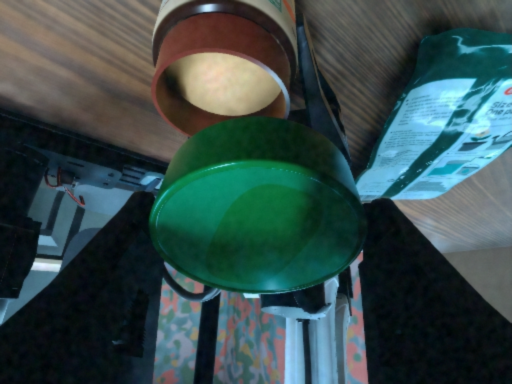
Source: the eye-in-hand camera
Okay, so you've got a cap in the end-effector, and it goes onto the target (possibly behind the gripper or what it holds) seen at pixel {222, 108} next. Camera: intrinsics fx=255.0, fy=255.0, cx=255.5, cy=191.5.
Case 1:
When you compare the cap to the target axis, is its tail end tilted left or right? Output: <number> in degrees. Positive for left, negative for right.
2

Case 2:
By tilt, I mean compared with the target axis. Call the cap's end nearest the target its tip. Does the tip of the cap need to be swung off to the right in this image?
No.

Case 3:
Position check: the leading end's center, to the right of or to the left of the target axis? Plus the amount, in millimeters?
right, 17 mm

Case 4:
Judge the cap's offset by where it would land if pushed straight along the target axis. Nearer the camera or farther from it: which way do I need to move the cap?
Farther from it.

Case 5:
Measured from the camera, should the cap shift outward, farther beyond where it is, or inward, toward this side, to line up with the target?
Outward

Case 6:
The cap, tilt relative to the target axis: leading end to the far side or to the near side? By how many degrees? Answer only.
far side, 24°

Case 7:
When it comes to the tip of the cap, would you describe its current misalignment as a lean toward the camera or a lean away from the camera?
Away
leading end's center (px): [258, 200]
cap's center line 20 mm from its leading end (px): [257, 245]
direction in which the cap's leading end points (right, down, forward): [0.02, -0.69, 0.73]
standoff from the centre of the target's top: 43 mm
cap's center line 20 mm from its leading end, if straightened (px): [256, 255]
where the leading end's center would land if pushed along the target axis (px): [261, 109]
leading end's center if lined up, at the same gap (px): [213, 199]
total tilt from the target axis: 24°
